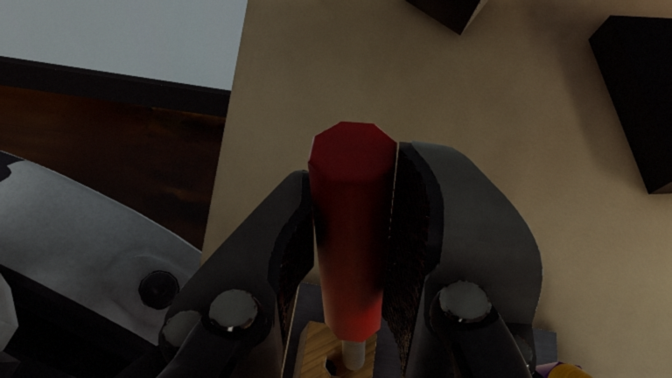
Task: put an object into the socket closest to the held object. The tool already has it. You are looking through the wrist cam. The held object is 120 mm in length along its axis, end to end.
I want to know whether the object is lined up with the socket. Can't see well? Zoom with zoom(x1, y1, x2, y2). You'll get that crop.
zoom(290, 278, 390, 378)
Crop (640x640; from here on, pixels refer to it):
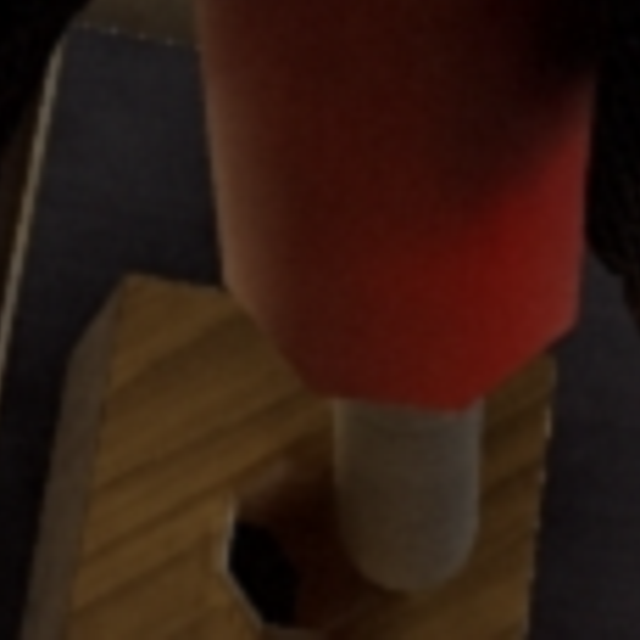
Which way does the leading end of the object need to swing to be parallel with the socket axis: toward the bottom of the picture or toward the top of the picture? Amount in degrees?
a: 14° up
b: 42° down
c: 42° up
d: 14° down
a
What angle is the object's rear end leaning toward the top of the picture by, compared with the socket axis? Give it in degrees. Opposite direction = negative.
14
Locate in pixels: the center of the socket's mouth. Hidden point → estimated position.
(310, 545)
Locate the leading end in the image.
(407, 525)
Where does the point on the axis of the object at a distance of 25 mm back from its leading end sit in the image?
(407, 360)
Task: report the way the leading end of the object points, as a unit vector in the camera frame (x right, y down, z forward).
[0.03, 0.63, 0.78]
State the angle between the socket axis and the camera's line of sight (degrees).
12
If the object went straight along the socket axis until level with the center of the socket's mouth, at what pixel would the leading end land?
(364, 548)
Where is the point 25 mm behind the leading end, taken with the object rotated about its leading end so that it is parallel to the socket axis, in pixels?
(500, 476)
